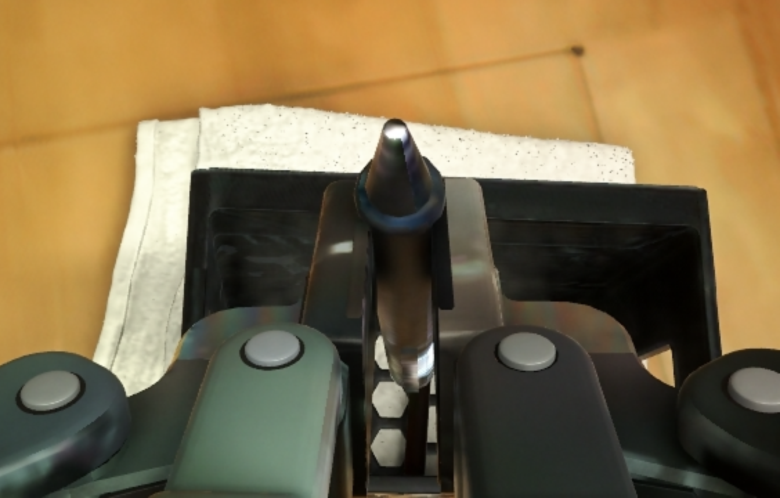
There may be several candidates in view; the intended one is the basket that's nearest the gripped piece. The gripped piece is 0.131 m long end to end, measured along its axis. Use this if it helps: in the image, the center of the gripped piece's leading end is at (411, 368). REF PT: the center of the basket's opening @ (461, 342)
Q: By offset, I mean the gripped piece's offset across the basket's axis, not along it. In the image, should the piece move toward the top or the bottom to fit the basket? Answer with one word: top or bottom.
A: top

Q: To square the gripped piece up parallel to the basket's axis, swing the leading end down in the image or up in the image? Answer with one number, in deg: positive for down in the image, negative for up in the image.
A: -2

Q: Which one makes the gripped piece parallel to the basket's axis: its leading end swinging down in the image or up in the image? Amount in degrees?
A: up, 2°

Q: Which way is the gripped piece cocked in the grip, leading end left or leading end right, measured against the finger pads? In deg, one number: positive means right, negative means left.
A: 0

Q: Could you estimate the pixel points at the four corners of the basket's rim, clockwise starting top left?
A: (209, 209), (698, 226), (722, 481), (195, 472)

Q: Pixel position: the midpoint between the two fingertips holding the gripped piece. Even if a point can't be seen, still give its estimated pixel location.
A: (403, 250)

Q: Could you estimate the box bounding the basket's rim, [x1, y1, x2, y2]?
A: [195, 209, 722, 481]

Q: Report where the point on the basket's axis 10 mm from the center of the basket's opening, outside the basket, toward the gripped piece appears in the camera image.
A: (469, 335)

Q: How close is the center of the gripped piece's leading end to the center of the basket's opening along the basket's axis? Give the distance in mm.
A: 7.1 mm

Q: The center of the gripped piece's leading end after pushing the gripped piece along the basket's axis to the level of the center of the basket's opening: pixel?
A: (407, 372)

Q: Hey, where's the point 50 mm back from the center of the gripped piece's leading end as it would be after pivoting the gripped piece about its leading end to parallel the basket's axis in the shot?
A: (453, 327)
